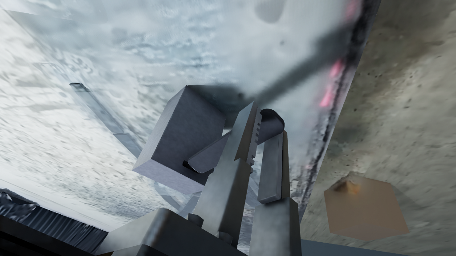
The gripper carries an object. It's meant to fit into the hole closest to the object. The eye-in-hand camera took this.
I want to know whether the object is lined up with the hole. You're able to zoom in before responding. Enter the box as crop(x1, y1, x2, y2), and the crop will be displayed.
crop(160, 110, 260, 210)
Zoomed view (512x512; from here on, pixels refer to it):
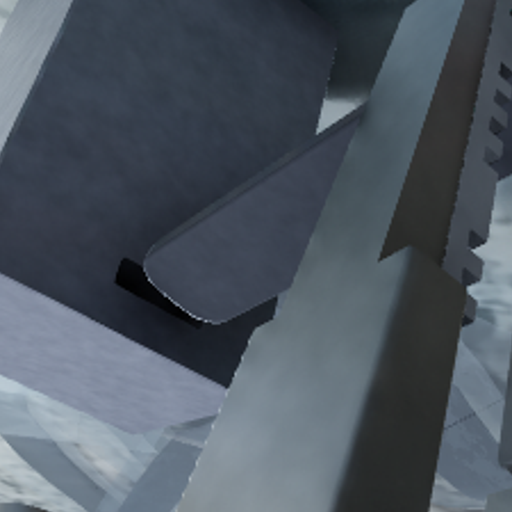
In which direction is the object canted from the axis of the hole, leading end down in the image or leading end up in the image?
down
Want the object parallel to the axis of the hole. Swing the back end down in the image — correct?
yes
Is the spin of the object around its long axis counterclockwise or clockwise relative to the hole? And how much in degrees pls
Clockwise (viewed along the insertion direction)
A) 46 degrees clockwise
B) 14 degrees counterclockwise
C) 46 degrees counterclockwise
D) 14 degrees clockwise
D
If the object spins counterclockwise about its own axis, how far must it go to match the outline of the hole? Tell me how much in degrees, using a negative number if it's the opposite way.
14
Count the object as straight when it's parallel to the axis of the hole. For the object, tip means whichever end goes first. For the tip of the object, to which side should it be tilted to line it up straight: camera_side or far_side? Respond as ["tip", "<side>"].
["tip", "camera_side"]
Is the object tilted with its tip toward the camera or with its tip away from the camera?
It's tilted 2° with its tip away from the camera.
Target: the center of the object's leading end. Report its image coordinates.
(174, 291)
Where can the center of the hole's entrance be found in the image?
(162, 293)
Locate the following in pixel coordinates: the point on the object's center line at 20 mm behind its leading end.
(243, 251)
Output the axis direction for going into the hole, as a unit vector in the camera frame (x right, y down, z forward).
[-0.69, 0.36, 0.62]
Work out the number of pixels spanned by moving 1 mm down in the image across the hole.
6.1
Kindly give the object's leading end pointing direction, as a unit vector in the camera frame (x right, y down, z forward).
[-0.64, 0.43, 0.64]
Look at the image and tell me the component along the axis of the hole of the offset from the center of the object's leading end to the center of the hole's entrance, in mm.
3.3
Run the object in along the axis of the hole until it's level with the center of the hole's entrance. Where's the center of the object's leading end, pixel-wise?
(162, 295)
